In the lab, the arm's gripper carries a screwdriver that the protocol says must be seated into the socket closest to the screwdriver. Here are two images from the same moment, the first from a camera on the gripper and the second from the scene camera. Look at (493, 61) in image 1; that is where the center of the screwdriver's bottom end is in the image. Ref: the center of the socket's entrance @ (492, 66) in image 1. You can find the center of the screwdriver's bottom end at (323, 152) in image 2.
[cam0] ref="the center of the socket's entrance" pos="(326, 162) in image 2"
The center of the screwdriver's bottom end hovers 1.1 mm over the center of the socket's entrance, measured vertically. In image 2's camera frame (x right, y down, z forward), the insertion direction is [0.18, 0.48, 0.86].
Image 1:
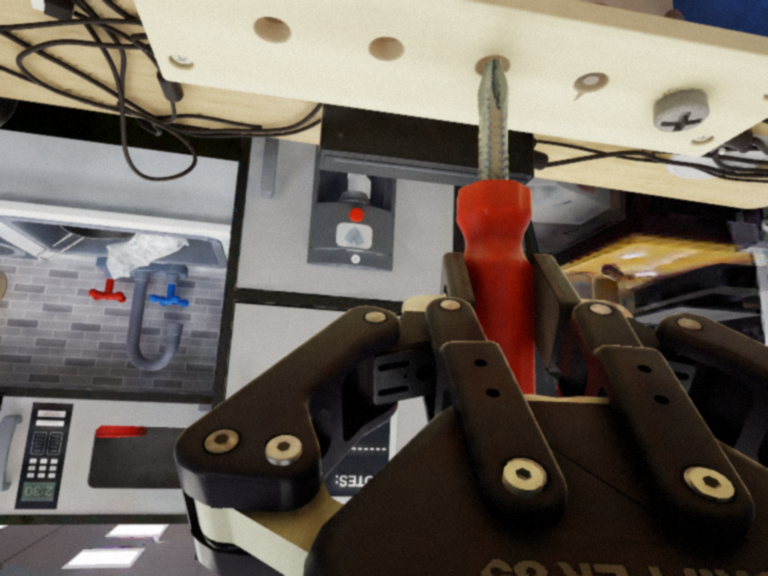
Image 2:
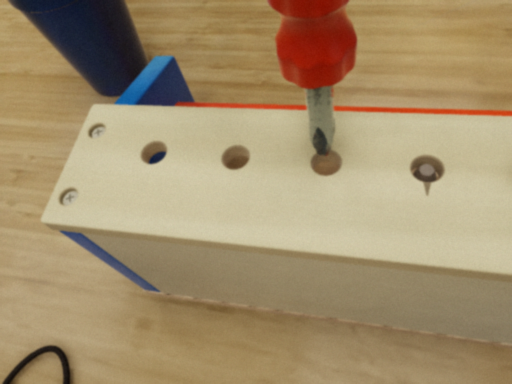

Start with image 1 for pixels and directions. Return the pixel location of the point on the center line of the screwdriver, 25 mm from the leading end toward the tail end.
(493, 123)
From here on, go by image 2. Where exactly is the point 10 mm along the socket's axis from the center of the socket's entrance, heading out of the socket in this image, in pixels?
(325, 149)
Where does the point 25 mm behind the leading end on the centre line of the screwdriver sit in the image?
(320, 114)
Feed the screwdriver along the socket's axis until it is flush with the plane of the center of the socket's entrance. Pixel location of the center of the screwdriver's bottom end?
(323, 153)
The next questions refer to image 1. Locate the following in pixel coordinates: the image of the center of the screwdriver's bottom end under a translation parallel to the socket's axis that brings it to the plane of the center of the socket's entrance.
(493, 58)
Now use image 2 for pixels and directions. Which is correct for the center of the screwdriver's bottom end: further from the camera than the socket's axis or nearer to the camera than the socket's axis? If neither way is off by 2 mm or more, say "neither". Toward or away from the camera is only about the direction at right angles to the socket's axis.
further
